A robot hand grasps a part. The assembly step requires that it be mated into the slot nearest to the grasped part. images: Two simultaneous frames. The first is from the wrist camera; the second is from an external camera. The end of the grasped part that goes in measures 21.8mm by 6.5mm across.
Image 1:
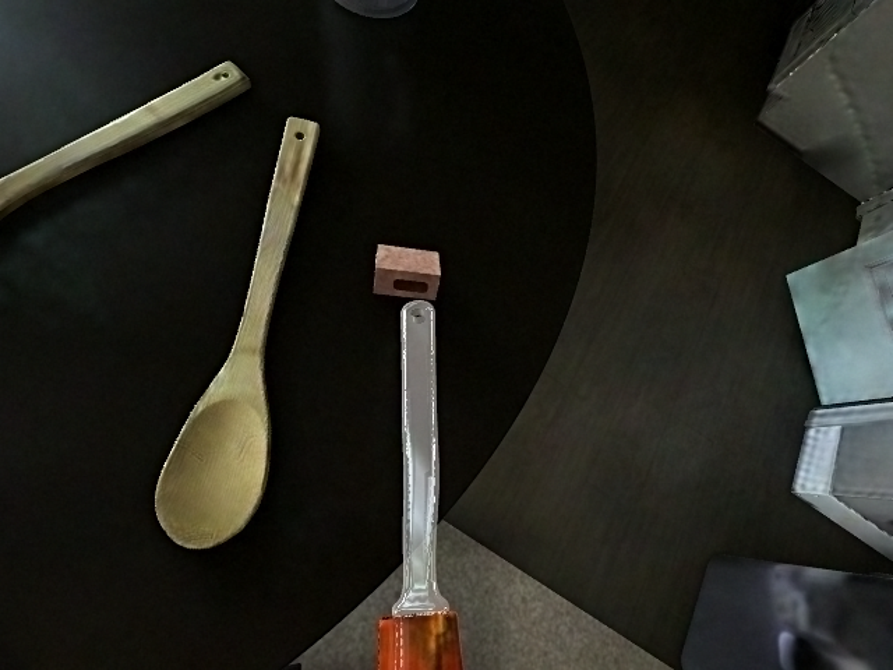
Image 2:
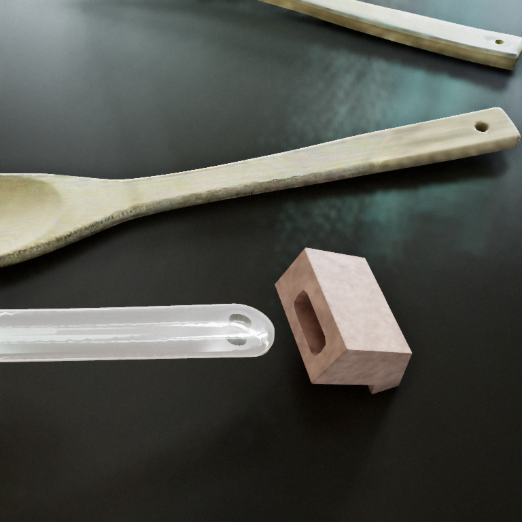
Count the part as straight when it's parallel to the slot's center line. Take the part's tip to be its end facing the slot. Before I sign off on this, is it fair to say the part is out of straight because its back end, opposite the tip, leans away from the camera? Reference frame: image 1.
Yes
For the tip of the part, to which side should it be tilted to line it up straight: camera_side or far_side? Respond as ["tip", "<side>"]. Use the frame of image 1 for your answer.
["tip", "far_side"]
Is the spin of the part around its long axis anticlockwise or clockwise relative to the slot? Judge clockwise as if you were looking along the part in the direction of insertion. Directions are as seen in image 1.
anticlockwise
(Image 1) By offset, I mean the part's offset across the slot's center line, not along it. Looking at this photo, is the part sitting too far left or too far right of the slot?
It's sitting too far right.
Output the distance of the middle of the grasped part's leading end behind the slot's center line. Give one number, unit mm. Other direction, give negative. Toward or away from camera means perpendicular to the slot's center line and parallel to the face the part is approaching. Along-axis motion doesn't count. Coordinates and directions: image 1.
0.2
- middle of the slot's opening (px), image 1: [411, 286]
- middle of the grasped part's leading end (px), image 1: [417, 302]
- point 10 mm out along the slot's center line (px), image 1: [411, 294]
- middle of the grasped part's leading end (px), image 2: [271, 328]
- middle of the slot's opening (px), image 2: [309, 322]
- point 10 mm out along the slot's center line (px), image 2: [286, 320]
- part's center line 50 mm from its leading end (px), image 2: [119, 334]
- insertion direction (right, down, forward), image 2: [0.82, 0.12, 0.56]
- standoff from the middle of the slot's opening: 18.0 mm
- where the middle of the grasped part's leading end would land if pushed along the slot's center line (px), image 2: [313, 331]
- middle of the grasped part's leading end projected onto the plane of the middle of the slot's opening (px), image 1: [417, 286]
